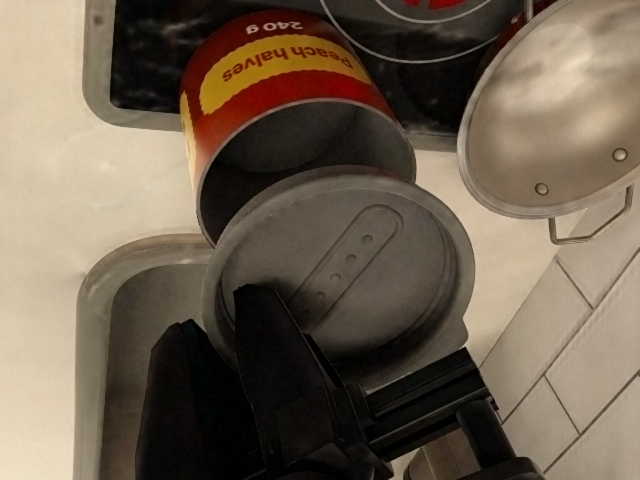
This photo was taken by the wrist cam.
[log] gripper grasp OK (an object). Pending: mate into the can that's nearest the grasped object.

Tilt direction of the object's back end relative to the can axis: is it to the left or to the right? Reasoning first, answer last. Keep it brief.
Leading end at (334, 274)
10 mm back along its center line: (342, 299)
If it were straight, that would be at (345, 304)
The difference has a component of 1.3 px to the left
At about 4.2 px/mm, that's 1.3 / 4.2 = 0.3 mm
Its back end leans asin(0.3 / 10) = 2° that way, so its leading end points to the right
So: Left

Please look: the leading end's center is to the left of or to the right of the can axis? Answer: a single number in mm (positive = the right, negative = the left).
-1.1

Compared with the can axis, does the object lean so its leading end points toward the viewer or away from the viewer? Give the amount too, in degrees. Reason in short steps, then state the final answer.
If it were straight, the object would be seen about 50° from end-on
It's seen about 38° from end-on
Its back end leans 50 - 38 = 12° toward the viewer, so its leading end points away from the viewer
So: 12° away

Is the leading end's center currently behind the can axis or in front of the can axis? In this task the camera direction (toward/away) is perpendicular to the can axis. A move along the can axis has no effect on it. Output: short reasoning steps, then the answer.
Leading end at (334, 274), can at (309, 196)
Gap along the axis ≈ 33.8 mm
Pushed straight in, it lands at (302, 189)
Its miss has a component of 8.6 px toward the viewer
Scale that way ≈ 2.6 px/mm
Offset = 8.6 / 2.6 = 3.3 mm
So: In front
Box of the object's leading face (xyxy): [208, 162, 453, 364]
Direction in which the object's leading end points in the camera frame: [-0.17, -0.55, 0.82]
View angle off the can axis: 42°
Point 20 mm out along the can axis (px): (327, 243)
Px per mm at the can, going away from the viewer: 2.6
